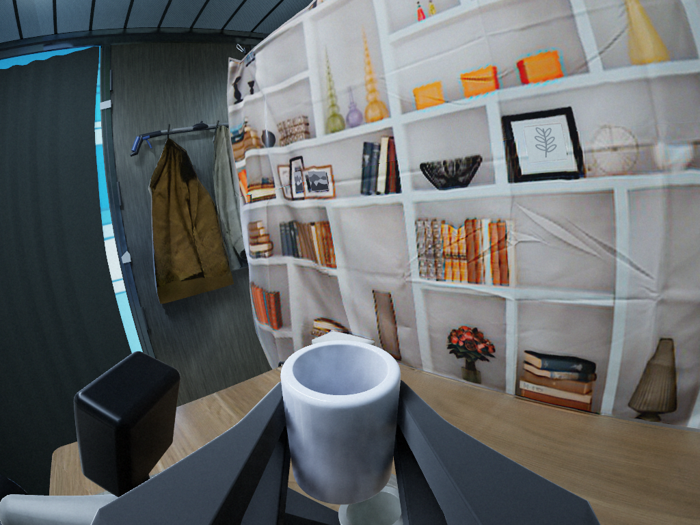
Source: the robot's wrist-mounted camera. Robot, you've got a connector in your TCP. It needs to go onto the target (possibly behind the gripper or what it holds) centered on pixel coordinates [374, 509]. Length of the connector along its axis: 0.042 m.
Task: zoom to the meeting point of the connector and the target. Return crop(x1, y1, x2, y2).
crop(260, 305, 480, 525)
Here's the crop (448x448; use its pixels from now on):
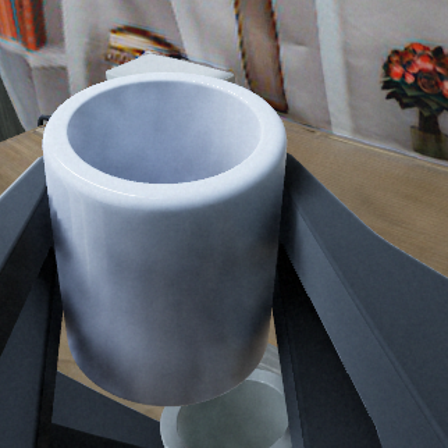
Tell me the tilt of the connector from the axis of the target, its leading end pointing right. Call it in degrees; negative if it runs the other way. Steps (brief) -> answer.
Leading end at (167, 332)
30 mm back along its center line: (165, 196)
If it were straight, that would be at (135, 185)
The difference has a component of 28.1 px right
At about 6.87 px/mm, that's 28.1 / 6.87 = 4.1 mm
Its tail end leans asin(4.1 / 30) = 8° that way, so its leading end points left
So: -8
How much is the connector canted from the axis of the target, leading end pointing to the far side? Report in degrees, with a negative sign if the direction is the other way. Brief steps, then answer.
If it were straight, the connector would be seen about 49° from end-on
It's seen about 41° from end-on
Its tail end leans 49 - 41 = 8° to the near side, so its leading end points to the far side
So: 8
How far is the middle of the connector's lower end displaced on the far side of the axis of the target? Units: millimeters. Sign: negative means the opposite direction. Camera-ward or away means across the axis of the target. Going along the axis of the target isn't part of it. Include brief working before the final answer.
Leading end at (167, 332), target at (233, 416)
Gap along the axis ≈ 19.0 mm
Pushed straight on, it lands at (185, 404)
Its miss has a component of 21.3 px to the far side
Scale that way ≈ 3.91 px/mm
Offset = 21.3 / 3.91 = 5.4 mm
So: 5.4
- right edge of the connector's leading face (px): (265, 320)
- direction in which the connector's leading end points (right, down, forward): [0.00, 0.96, 0.27]
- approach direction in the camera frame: [0.15, 0.97, 0.16]
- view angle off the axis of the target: 41 degrees
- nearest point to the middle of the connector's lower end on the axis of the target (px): (219, 343)
